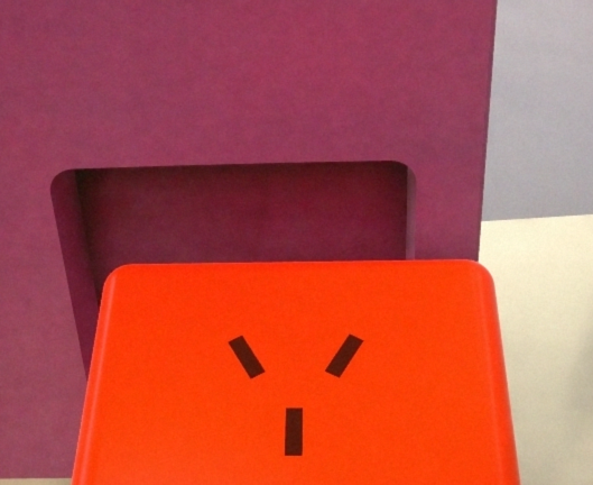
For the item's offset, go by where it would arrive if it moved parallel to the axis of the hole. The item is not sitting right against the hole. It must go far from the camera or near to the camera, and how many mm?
Near to the camera, by 3 mm.

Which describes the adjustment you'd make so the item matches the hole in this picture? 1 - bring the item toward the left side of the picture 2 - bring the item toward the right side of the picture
1

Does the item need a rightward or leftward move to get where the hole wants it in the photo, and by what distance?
Leftward, 11 mm

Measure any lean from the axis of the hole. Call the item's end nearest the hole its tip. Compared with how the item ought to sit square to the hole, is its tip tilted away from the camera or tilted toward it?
Toward it
